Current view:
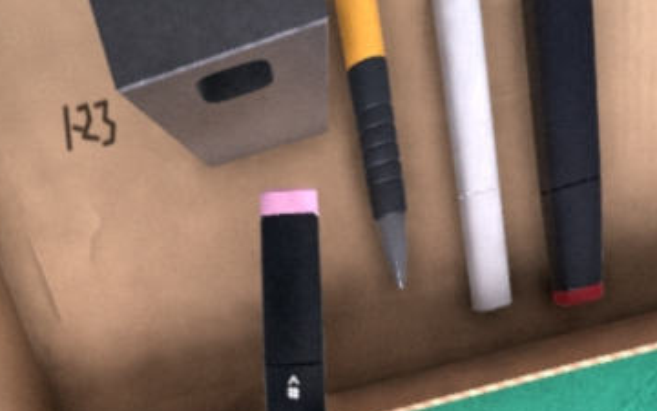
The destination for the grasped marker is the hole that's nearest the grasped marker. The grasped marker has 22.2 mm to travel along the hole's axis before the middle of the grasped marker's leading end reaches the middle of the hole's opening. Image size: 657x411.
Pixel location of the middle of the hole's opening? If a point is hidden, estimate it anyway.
[235, 83]

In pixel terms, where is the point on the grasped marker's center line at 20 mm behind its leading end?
[292, 286]

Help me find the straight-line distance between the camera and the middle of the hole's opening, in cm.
12.3 cm

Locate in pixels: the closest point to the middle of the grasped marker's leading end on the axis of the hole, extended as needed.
[262, 198]

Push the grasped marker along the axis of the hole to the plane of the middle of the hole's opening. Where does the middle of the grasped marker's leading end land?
[263, 74]

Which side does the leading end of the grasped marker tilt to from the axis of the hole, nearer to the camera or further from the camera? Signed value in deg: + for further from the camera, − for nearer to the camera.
-1.2

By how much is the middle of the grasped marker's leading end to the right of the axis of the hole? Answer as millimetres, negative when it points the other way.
6

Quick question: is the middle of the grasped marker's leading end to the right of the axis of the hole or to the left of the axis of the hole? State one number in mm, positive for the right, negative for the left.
6
